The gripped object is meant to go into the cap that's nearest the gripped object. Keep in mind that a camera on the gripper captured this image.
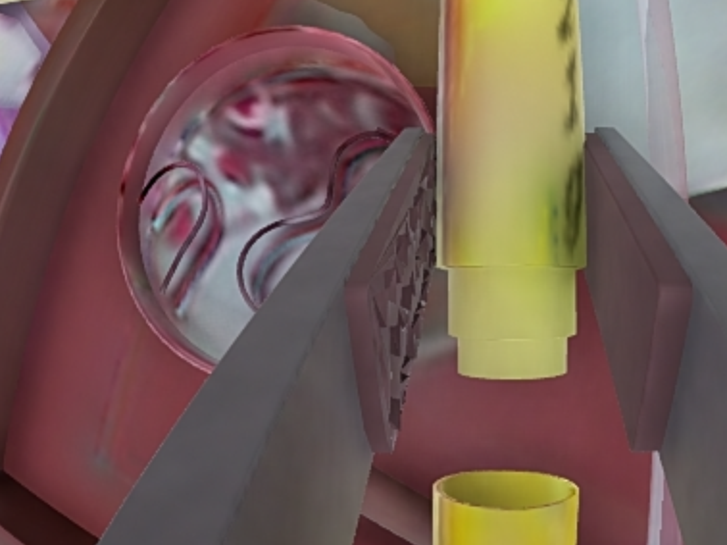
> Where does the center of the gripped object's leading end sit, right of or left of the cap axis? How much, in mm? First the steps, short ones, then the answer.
Leading end at (512, 371), cap at (506, 488)
Gap along the axis ≈ 20.0 mm
Pushed straight in, it lands at (509, 492)
Its miss has a component of 2.9 px right
Scale that way ≈ 6.12 px/mm
Offset = 2.9 / 6.12 = 0.5 mm
So: right, 0.5 mm

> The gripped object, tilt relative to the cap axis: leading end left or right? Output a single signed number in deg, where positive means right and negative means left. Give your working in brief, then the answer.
Leading end at (512, 371)
50 mm back along its center line: (509, 67)
If it were straight, that would be at (517, 72)
The difference has a component of 7.0 px left
At about 5.88 px/mm, that's 7.0 / 5.88 = 1.2 mm
Its back end leans asin(1.2 / 50) = 1° that way, so its leading end points right
So: 1
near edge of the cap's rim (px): (505, 508)
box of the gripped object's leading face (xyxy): [458, 364, 566, 379]
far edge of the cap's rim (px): (506, 472)
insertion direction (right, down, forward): [-0.02, 0.99, -0.10]
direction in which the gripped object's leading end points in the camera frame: [0.00, 1.00, -0.06]
